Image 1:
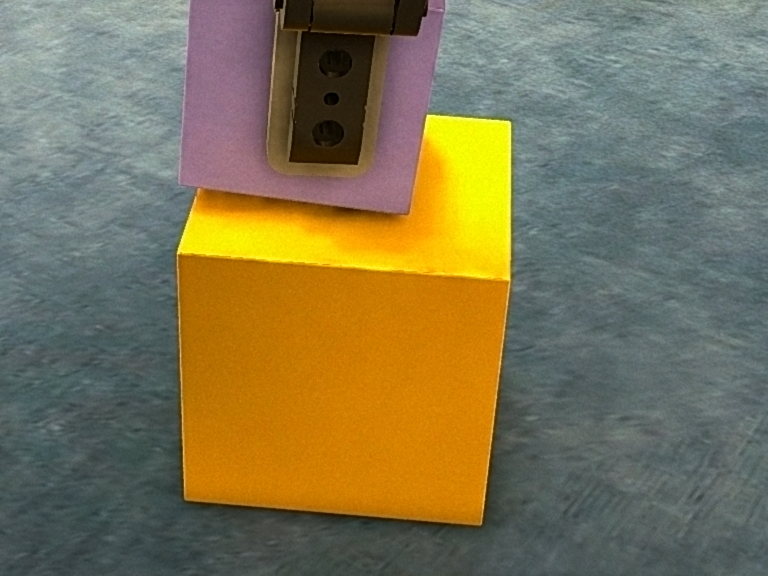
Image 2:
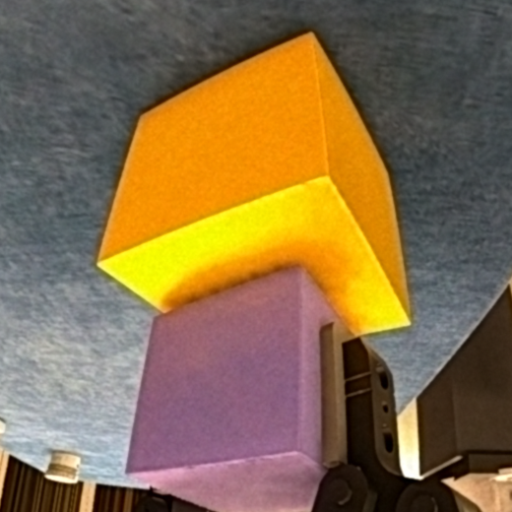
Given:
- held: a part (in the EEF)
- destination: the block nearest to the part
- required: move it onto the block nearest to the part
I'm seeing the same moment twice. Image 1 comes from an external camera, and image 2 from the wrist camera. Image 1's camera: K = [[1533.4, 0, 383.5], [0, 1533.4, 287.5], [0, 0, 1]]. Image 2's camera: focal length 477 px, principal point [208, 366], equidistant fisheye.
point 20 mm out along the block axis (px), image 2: [262, 357]
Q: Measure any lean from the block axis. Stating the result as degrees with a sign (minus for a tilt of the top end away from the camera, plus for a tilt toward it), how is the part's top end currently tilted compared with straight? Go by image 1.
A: +3°
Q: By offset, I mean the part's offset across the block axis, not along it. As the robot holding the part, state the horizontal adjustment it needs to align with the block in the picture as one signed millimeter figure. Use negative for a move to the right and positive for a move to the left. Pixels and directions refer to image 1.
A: -12.5 mm
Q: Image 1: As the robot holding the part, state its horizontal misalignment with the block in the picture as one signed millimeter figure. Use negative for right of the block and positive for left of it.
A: +12.5 mm
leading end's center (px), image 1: [303, 139]
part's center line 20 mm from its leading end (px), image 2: [262, 393]
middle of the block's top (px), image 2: [265, 294]
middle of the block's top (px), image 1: [357, 181]
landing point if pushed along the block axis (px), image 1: [302, 161]
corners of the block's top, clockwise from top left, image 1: [226, 98], [511, 120], [511, 280], [175, 252]
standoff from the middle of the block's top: 5.7 mm
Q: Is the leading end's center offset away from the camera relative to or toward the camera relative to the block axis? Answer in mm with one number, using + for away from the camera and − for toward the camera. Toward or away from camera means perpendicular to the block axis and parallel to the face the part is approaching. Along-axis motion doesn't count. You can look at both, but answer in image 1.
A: 7.9
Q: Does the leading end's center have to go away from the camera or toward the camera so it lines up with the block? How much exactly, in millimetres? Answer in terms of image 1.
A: toward, 7.9 mm
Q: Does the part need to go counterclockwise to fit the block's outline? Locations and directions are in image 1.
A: No
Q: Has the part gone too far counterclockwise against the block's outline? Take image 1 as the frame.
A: Yes
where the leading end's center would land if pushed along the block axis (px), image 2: [266, 319]
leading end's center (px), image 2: [265, 335]
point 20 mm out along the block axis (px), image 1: [360, 102]
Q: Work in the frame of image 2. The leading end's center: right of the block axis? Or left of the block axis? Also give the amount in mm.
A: right, 0.6 mm
